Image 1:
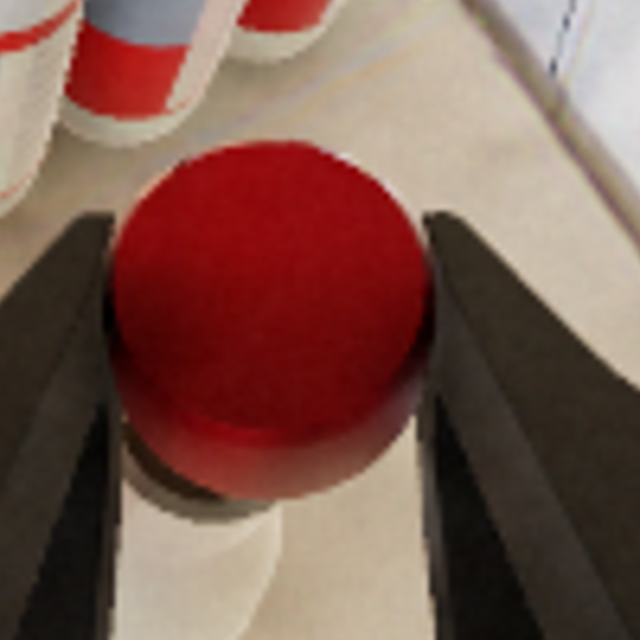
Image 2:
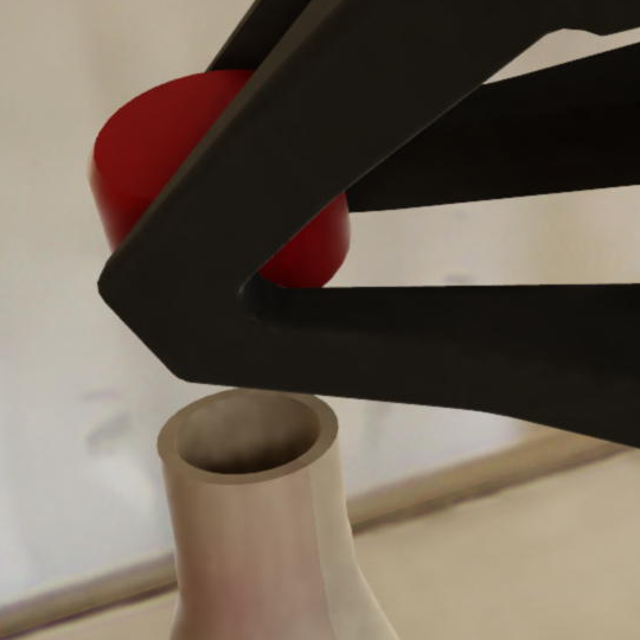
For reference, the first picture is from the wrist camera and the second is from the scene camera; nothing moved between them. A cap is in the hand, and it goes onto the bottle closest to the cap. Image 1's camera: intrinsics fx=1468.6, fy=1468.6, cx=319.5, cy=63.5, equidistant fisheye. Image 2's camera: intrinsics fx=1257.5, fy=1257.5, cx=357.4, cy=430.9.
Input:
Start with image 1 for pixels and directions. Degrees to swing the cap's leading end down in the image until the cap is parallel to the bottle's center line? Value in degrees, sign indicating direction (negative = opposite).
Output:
-0.2
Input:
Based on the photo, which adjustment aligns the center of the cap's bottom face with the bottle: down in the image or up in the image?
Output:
up
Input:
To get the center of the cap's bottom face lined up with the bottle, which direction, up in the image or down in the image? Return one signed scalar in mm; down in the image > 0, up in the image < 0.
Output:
-2
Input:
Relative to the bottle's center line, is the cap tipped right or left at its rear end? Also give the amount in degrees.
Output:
14.6 deg left
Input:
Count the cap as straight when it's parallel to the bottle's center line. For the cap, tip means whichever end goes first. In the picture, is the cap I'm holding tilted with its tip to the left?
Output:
No
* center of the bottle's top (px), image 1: (208, 415)
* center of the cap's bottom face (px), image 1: (269, 349)
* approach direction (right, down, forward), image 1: [-0.28, 0.49, 0.82]
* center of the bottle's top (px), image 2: (247, 432)
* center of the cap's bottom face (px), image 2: (234, 246)
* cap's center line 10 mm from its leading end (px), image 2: (214, 168)
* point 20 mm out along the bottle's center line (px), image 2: (225, 276)
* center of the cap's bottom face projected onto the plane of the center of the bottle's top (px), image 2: (260, 433)
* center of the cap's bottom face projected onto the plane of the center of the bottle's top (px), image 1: (207, 430)
